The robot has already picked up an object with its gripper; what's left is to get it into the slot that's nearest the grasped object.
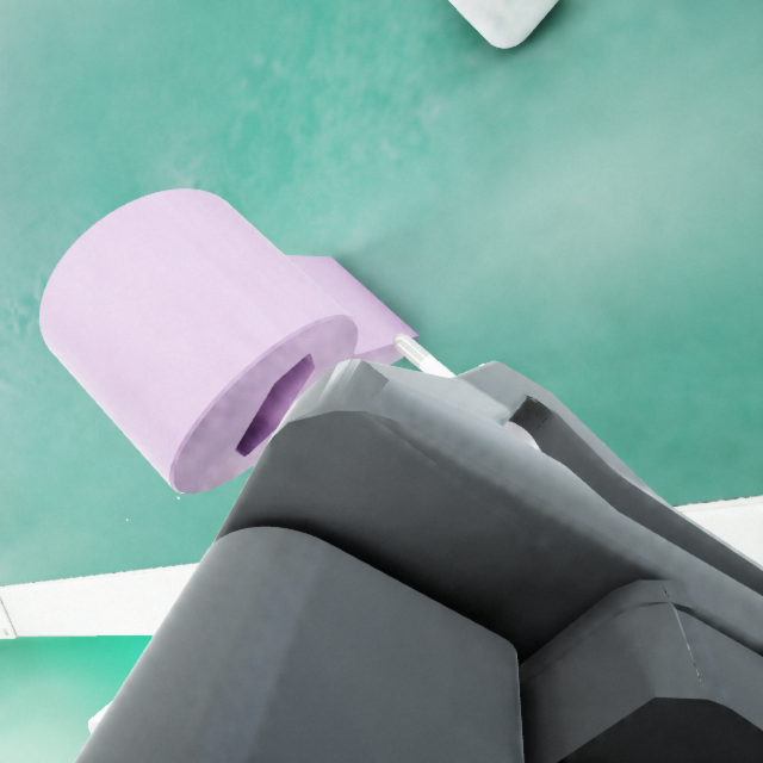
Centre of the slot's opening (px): (275, 408)
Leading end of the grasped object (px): (375, 367)
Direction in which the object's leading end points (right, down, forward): [-0.69, -0.65, 0.32]
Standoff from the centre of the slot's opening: 11 mm
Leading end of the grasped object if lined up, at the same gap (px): (306, 440)
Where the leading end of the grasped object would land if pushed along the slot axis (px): (341, 336)
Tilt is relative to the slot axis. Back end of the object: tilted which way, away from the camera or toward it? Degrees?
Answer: Toward the camera, 7°
